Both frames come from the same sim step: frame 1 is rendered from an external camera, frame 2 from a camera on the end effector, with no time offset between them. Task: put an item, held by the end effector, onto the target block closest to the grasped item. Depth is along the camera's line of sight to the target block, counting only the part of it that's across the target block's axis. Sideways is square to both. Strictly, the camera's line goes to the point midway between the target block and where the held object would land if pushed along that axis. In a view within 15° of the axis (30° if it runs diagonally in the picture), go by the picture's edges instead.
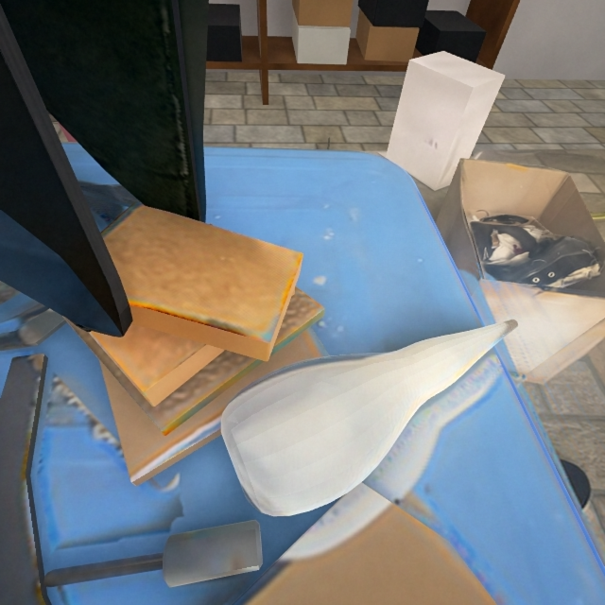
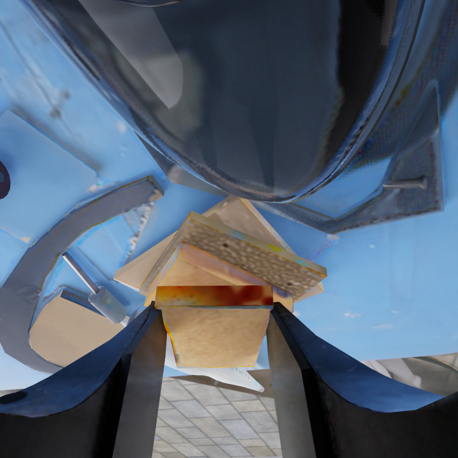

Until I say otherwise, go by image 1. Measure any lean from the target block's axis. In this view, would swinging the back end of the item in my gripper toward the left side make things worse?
No
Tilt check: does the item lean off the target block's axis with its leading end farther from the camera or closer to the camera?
closer
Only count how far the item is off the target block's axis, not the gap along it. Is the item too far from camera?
No
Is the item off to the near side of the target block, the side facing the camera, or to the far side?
near
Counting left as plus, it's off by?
-0.7 mm
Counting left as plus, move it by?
0.7 mm
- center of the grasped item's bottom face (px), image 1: [192, 286]
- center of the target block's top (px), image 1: [191, 292]
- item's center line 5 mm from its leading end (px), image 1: [190, 272]
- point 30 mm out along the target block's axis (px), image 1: [167, 208]
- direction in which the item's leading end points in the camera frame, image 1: [-0.14, 0.67, 0.73]
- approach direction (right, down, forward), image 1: [-0.05, 0.63, 0.78]
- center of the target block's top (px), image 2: [220, 307]
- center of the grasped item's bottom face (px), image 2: [215, 322]
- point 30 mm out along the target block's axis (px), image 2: [213, 380]
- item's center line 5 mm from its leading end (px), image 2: [215, 334]
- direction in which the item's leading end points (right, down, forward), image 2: [-0.02, -0.76, 0.65]
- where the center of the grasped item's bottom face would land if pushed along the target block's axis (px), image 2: [216, 310]
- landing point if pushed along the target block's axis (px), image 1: [196, 299]
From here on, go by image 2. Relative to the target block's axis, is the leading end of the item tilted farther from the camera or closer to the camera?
closer
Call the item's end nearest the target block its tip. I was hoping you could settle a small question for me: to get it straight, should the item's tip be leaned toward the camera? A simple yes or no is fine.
No
